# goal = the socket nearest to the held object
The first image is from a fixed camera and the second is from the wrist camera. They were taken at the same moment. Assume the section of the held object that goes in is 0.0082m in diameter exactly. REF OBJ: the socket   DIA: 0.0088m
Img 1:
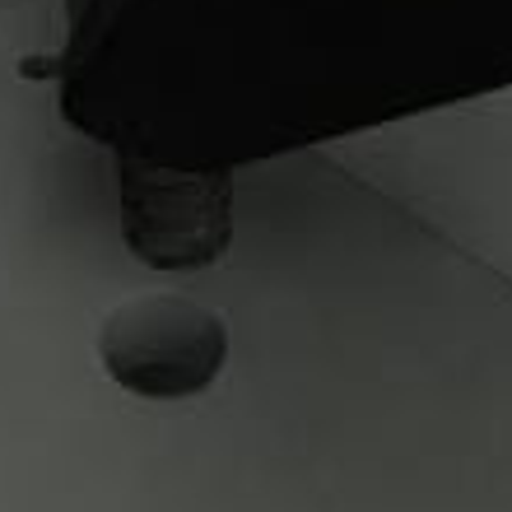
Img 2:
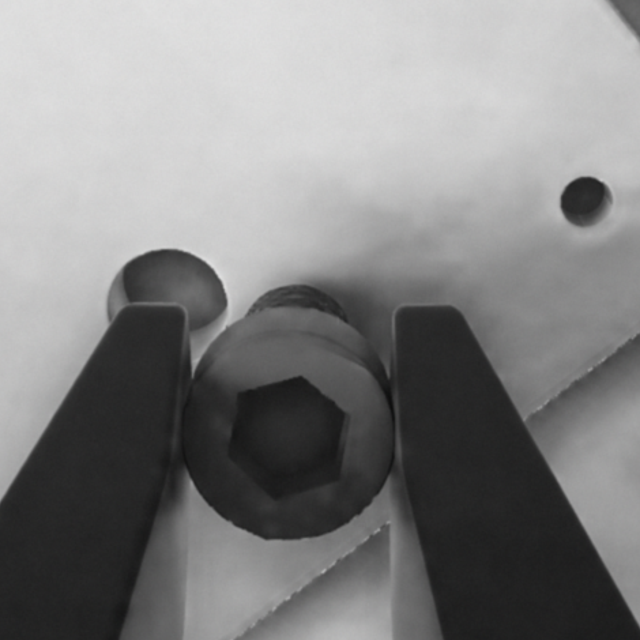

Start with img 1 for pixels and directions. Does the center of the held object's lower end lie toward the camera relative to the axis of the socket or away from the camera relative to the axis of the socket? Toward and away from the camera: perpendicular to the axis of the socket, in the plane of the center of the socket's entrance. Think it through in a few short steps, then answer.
Img 1: leading end at (177, 233), socket at (162, 340)
Img 2: leading end at (295, 338), socket at (168, 308)
Let g be the gap along the axis, d the offset away from img 1's camera, and s the offset to the right in img 1
s ≈ 0.7 mm
In img 1 it looks 8.2 mm out along the axis: 0.58 g + 0.82 d - 0.01 s = 8.2
In img 2 it looks 9.6 mm across the axis (right is positive): 0.98 d + 0.21 s = 9.6
Solving: g = 0.5 mm, d = 9.6 mm
So: away
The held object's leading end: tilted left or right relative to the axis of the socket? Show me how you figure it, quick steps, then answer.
Leading end at (177, 233)
10 mm back along its center line: (173, 141)
If it were straight, that would be at (181, 142)
The difference has a component of 8.7 px left
At about 13.89 px/mm, that's 8.7 / 13.89 = 0.6 mm
Its rear end leans asin(0.6 / 10) = 3° that way, so its leading end points right
So: right
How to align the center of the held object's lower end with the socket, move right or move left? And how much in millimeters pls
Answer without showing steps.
left, 0.7 mm
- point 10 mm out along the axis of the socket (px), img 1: (166, 250)
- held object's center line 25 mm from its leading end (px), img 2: (289, 424)
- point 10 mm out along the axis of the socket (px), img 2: (154, 345)
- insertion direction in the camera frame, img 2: [0.05, -0.16, 0.99]
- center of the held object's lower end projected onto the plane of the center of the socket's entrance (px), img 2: (295, 336)
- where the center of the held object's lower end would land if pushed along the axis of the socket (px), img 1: (177, 237)
